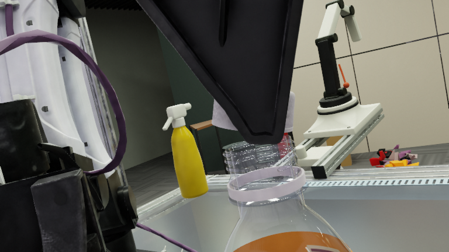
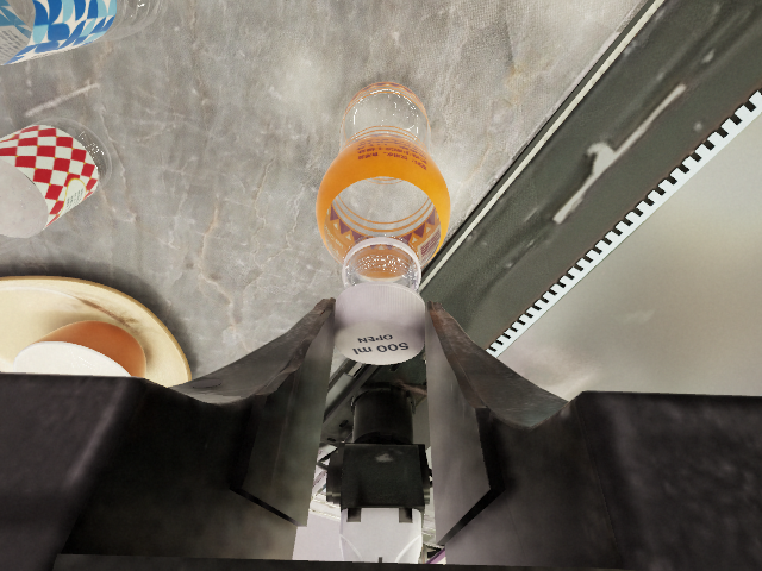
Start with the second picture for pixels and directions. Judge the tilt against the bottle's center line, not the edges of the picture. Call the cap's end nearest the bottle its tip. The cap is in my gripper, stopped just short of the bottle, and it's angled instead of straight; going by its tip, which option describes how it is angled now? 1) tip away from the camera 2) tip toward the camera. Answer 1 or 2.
2
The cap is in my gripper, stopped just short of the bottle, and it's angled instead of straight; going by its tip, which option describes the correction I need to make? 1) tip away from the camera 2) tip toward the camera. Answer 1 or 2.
1
